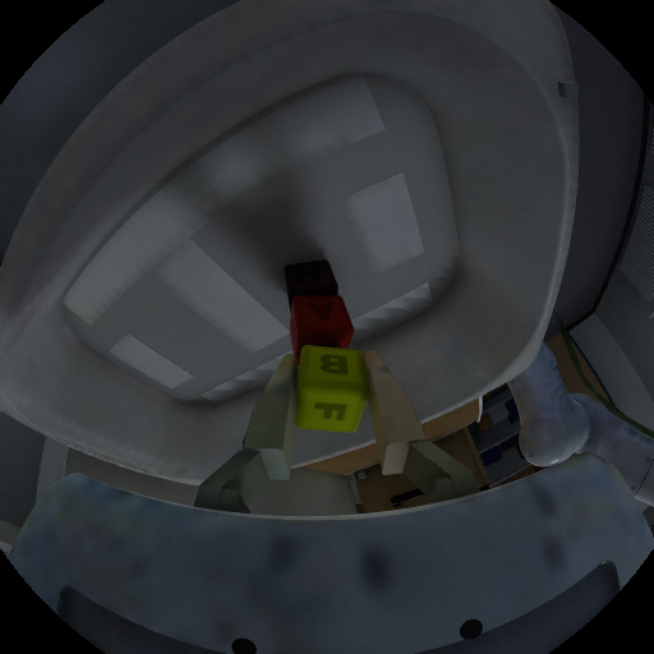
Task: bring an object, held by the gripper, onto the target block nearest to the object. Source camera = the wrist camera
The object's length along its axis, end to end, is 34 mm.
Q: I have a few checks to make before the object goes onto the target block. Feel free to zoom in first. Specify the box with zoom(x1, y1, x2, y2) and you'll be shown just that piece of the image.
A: zoom(260, 310, 410, 460)
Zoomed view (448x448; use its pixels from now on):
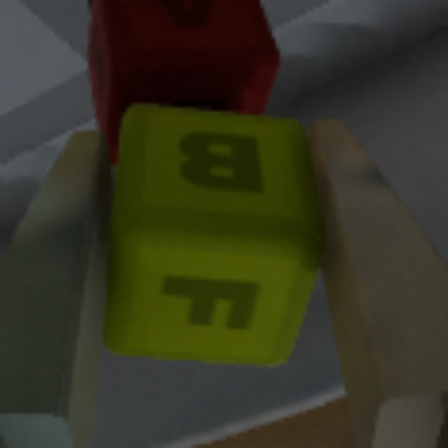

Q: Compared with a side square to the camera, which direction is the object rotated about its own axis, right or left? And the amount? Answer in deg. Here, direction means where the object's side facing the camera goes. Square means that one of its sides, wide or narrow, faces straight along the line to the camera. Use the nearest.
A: Right, 9 degrees

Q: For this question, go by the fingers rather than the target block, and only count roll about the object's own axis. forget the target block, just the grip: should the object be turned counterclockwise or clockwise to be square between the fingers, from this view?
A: counterclockwise

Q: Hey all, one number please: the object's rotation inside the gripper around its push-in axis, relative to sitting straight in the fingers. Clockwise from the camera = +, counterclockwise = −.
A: 10°

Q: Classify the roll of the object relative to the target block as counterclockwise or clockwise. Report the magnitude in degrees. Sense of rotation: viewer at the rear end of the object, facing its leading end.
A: 0 degrees

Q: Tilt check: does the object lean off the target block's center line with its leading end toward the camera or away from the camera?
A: Away

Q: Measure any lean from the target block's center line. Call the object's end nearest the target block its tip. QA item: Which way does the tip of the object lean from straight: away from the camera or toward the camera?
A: The tip leans 19° away from the camera.

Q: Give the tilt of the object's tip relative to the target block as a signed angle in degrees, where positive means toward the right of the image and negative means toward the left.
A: +8°
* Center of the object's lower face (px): (204, 175)
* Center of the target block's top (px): (191, 120)
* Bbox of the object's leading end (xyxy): [115, 97, 303, 242]
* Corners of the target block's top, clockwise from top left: (120, 72), (282, 64), (249, 159), (108, 171)
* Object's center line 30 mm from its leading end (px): (208, 287)
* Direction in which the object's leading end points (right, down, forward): [-0.01, -0.50, 0.86]
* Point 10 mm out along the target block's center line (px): (201, 159)
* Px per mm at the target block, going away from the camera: 2.9
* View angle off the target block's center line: 54 degrees
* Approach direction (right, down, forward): [-0.21, -0.73, 0.65]
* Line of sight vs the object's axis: 39 degrees

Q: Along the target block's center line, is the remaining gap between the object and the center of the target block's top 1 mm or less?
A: No
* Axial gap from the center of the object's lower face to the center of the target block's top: 13.9 mm
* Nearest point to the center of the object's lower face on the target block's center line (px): (205, 175)
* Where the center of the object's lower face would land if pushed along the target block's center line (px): (190, 120)
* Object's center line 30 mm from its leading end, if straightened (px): (240, 313)
